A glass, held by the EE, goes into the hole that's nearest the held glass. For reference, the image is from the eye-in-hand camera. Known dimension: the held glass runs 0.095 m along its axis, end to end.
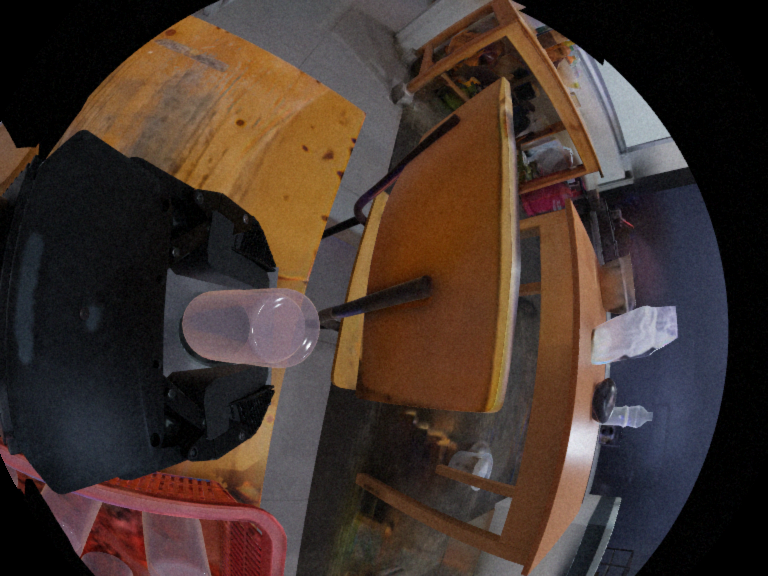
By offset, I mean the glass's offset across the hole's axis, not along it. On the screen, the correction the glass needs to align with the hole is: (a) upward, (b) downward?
(b) downward
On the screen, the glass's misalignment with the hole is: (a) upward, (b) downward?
(a) upward
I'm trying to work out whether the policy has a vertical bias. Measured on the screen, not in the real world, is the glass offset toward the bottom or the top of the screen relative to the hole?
Top
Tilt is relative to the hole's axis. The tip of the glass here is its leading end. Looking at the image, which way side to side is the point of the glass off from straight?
Left
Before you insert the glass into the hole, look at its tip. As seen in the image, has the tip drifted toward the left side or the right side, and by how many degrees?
The left side, 19 degrees
